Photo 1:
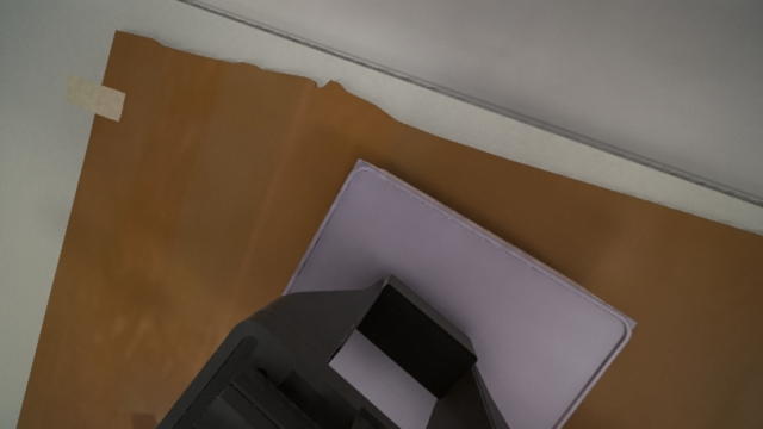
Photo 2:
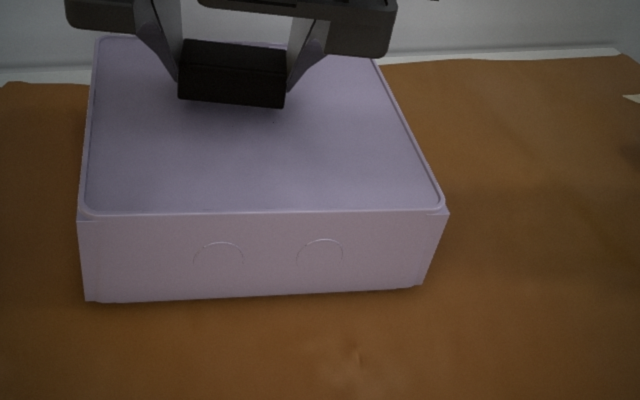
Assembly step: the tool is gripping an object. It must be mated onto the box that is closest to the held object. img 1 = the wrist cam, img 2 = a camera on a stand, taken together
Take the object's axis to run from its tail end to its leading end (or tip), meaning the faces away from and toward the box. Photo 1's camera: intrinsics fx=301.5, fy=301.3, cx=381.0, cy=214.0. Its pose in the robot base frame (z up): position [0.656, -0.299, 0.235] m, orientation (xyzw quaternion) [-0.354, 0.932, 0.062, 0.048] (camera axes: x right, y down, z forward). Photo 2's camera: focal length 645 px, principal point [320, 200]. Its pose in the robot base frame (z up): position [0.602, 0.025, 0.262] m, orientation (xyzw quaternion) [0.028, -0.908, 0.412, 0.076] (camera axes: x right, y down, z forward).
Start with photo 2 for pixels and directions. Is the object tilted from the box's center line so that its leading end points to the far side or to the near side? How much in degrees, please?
near side, 1°
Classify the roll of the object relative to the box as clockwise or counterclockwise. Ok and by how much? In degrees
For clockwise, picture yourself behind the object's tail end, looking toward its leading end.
clockwise, 8°
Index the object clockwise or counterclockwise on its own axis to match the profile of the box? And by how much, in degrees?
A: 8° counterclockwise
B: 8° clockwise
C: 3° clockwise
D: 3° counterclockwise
A
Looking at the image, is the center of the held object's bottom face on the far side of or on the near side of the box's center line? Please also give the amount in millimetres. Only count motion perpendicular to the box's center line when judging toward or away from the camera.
far side, 12 mm
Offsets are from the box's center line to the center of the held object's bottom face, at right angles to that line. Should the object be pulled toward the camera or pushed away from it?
pulled
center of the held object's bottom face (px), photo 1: [414, 324]
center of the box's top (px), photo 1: [417, 354]
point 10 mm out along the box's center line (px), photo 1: [417, 365]
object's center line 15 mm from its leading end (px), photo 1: [414, 338]
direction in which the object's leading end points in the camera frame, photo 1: [0.12, -0.06, 0.99]
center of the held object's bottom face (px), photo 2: [232, 91]
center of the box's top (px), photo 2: [255, 114]
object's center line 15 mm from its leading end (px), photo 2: [234, 64]
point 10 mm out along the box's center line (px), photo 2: [257, 96]
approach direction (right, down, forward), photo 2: [-0.16, 0.74, 0.65]
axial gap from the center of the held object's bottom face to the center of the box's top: 3 mm
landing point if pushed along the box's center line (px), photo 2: [231, 97]
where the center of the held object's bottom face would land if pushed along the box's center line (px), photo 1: [414, 321]
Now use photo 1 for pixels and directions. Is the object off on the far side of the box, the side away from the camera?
No
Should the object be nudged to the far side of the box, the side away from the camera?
Yes
